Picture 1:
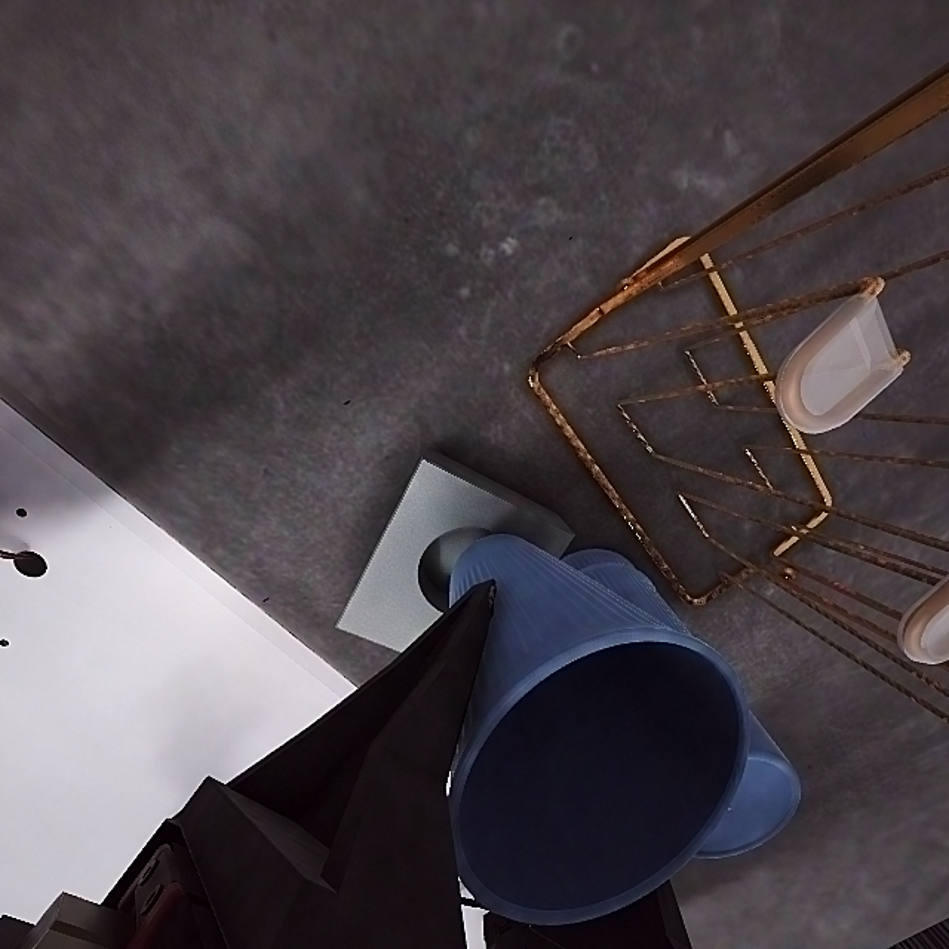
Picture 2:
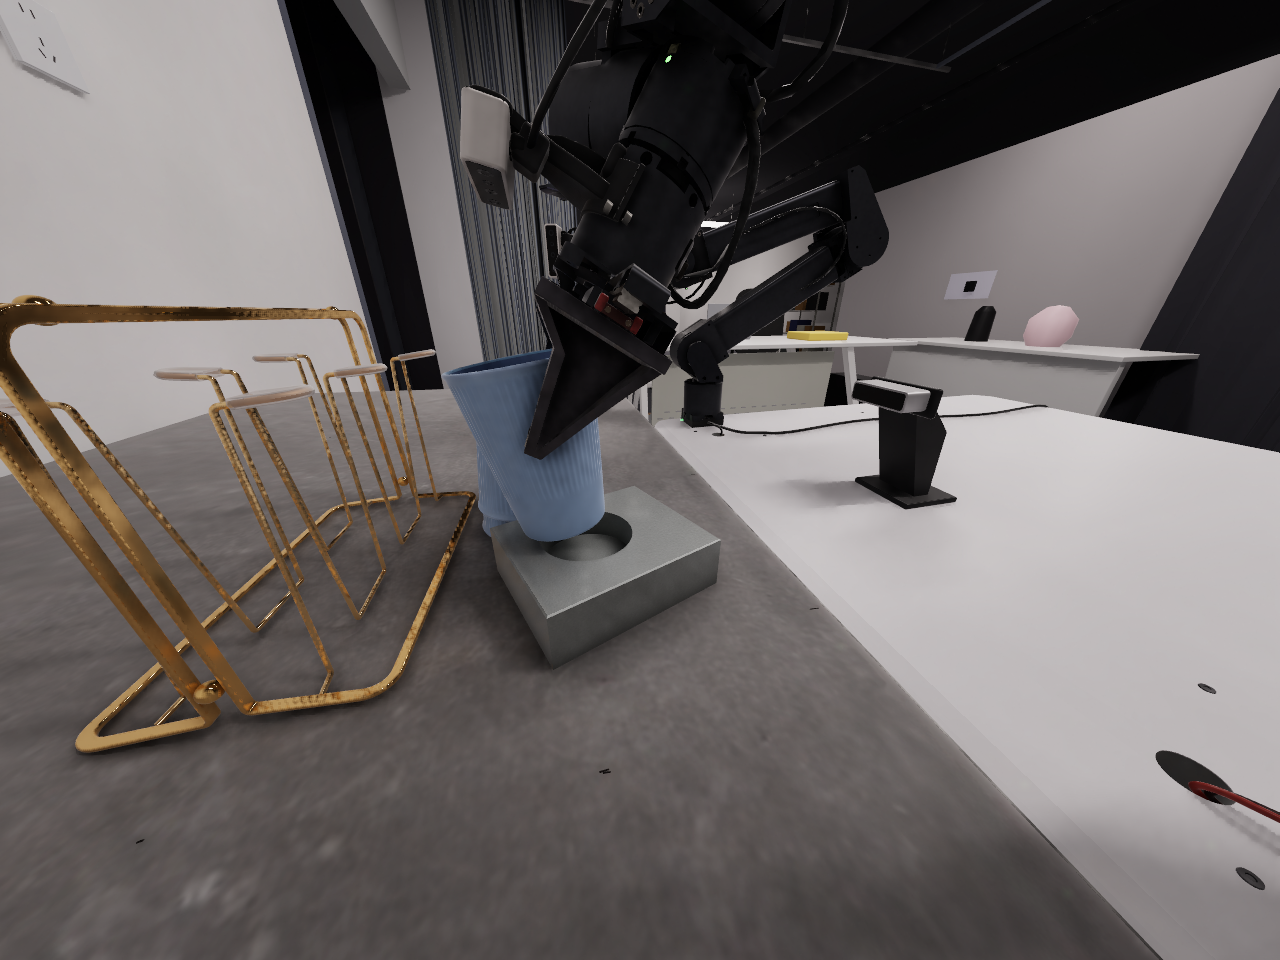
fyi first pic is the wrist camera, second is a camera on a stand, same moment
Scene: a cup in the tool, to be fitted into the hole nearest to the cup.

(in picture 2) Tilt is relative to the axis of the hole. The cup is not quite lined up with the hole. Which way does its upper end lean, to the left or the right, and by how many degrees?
To the left, 10°

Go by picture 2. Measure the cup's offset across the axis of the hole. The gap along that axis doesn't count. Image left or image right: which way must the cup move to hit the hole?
Image right

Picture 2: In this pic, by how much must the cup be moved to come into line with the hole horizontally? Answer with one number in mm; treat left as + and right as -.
-14 mm

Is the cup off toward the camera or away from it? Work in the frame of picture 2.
away

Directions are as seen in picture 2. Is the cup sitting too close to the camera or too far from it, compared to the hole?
Too far

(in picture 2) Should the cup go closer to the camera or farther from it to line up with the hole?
Closer
